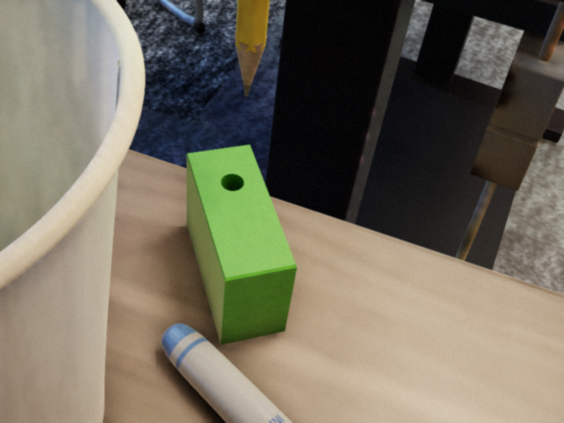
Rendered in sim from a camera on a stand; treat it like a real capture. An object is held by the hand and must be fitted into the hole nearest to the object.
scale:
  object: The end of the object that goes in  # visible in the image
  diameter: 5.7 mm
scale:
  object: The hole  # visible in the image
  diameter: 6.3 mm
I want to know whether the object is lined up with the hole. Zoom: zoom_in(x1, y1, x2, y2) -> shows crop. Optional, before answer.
zoom_in(90, 0, 400, 310)
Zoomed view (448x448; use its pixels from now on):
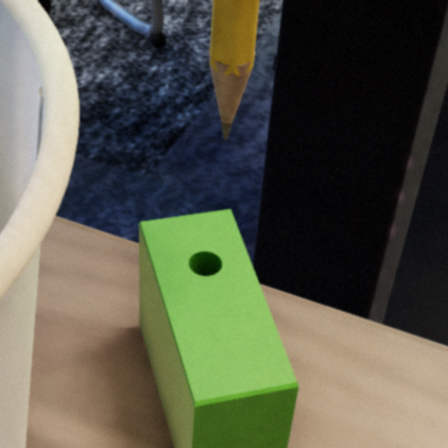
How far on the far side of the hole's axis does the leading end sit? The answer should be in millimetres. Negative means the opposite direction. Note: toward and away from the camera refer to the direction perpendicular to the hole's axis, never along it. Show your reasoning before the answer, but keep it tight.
Leading end at (225, 138), hole at (205, 263)
Gap along the axis ≈ 26.3 mm
Pushed straight in, it lands at (217, 245)
Its miss has a component of 19.3 px farther from the camera
Scale that way ≈ 3.85 px/mm
Offset = 19.3 / 3.85 = 5.0 mm
So: 5.0
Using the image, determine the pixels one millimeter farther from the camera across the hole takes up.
3.9
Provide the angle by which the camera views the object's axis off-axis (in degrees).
51°
